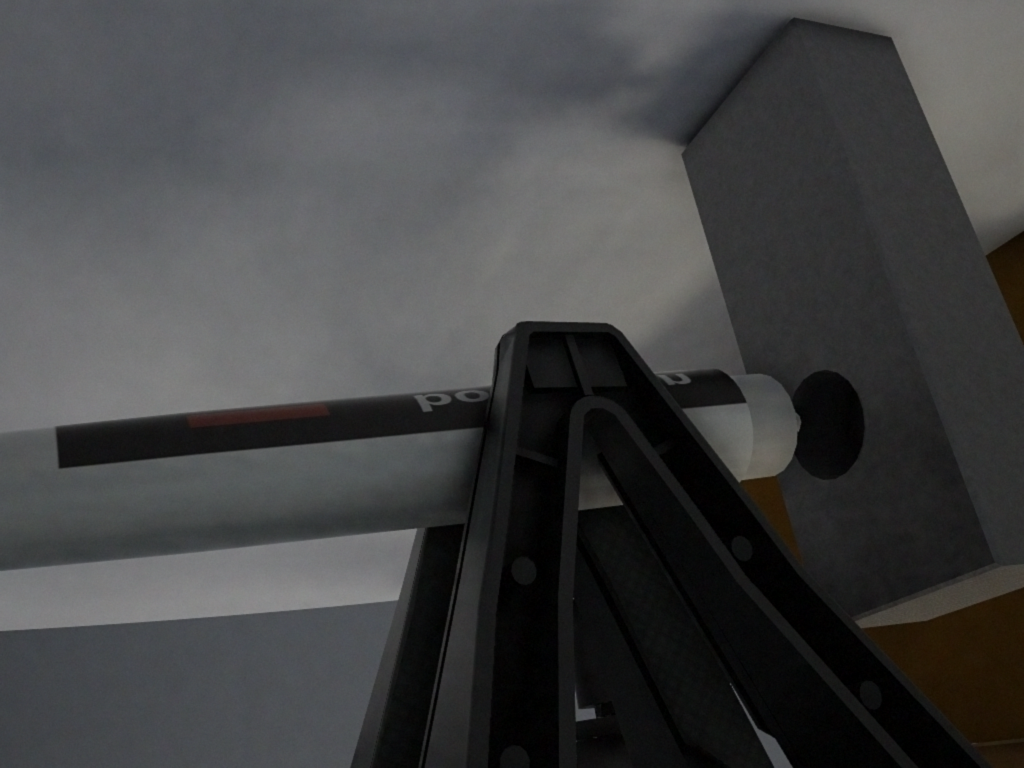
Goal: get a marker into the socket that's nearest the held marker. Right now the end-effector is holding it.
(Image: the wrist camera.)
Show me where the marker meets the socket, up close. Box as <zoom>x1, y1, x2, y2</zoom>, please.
<zoom>480, 260, 890, 670</zoom>
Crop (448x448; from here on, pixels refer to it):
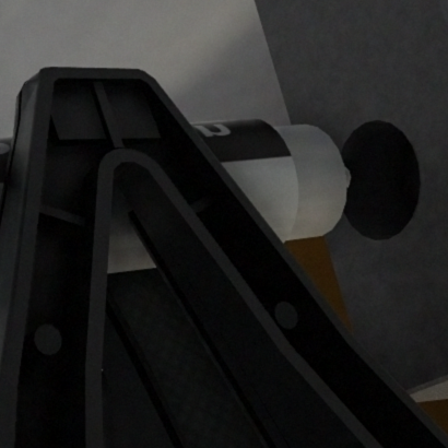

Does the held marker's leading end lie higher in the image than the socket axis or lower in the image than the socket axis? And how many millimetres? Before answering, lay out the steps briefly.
Leading end at (346, 176), socket at (376, 180)
Gap along the axis ≈ 4.3 mm
Pushed straight in, it lands at (373, 176)
Its miss has a component of 3.6 px toward the top of the picture
Scale that way ≈ 7.88 px/mm
Offset = 3.6 / 7.88 = 0.5 mm
=> 0.5 mm higher

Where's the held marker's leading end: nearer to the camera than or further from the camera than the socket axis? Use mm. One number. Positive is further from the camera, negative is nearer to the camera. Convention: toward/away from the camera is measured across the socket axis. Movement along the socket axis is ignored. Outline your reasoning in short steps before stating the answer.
Leading end at (346, 176), socket at (376, 180)
Gap along the axis ≈ 4.3 mm
Pushed straight in, it lands at (373, 176)
Its miss has a component of 3.2 px further from the camera
Scale that way ≈ 5.46 px/mm
Offset = 3.2 / 5.46 = 0.6 mm
=> 0.6

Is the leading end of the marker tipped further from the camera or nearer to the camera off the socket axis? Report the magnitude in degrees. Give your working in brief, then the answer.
If it were straight, the marker would be seen about 50° from end-on
It's seen about 49° from end-on
Its back end leans 50 - 49 = 1° nearer to the camera, so its leading end points further from the camera
=> 1° further

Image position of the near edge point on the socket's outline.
(420, 180)

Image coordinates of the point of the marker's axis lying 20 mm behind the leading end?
(214, 190)

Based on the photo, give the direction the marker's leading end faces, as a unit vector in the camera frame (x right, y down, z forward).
[0.90, -0.06, 0.43]
